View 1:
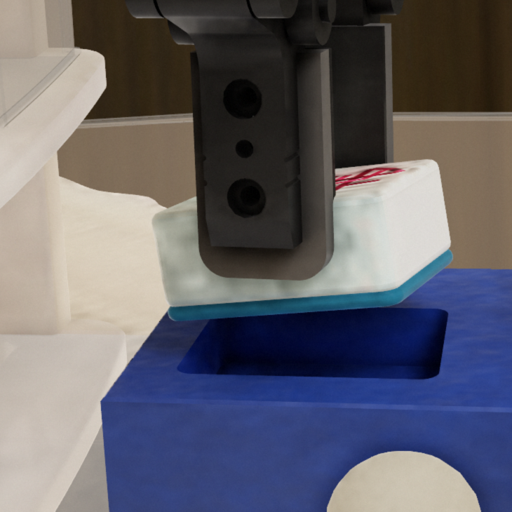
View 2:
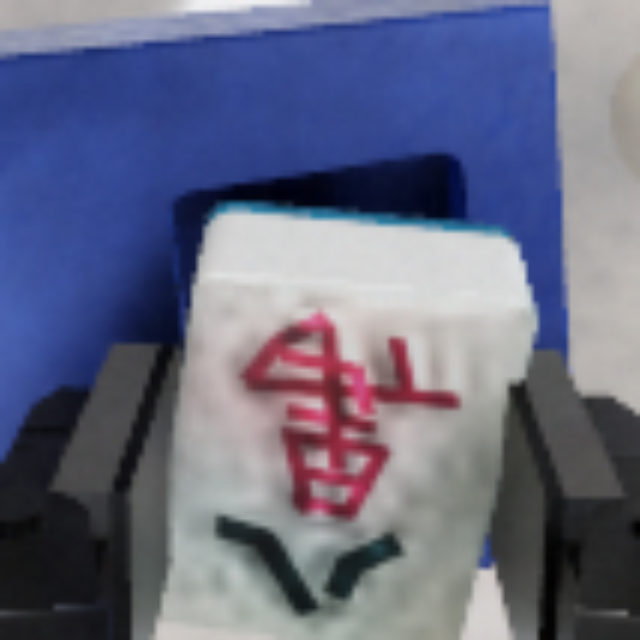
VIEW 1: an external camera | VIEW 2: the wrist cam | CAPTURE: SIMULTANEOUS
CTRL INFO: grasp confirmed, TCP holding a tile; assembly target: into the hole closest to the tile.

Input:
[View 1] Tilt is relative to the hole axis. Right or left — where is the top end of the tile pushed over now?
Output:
It is pushed over to the left.
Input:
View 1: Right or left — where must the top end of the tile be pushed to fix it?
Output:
It must be pushed to the right.
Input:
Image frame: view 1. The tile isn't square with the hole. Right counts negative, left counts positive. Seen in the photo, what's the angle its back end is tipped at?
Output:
7°
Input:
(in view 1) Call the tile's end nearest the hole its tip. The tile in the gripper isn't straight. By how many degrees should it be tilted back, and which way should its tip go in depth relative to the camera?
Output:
8°, tip away from the camera
